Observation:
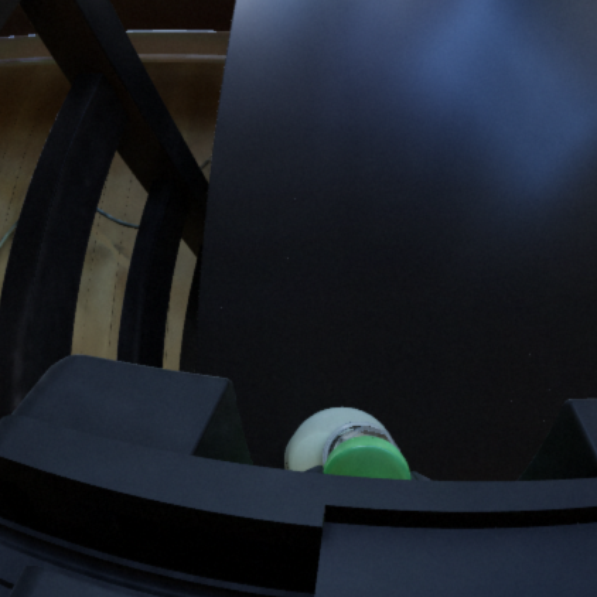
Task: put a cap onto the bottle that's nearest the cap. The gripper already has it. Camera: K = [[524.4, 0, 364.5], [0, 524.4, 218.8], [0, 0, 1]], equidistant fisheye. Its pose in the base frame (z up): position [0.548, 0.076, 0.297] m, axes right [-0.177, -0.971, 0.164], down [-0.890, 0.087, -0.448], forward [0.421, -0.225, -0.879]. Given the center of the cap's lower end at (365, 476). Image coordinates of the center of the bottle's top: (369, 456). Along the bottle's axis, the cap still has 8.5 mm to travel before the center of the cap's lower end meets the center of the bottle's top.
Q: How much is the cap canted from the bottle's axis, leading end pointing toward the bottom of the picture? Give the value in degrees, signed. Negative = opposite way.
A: -10
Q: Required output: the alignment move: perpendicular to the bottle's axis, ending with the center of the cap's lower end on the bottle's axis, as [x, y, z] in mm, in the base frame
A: [5.8, -3.7, 0.0]
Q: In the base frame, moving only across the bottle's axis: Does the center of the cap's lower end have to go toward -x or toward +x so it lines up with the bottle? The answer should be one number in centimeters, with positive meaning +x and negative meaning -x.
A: 0.58
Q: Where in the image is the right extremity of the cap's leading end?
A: (408, 477)
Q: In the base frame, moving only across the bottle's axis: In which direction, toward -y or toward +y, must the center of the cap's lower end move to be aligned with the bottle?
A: -y
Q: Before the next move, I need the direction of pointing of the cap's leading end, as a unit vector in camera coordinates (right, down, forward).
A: [-0.01, 0.29, 0.96]
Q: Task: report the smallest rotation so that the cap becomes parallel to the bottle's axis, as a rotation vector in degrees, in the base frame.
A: [11, 9, 0]
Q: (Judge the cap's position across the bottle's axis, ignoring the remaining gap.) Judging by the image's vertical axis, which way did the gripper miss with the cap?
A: Down
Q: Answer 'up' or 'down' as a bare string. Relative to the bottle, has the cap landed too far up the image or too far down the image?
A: down
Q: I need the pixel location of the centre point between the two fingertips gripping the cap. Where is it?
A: (361, 479)
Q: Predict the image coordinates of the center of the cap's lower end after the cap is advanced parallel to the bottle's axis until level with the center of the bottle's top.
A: (361, 476)
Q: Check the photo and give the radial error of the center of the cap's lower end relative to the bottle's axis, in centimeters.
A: 0.69 cm
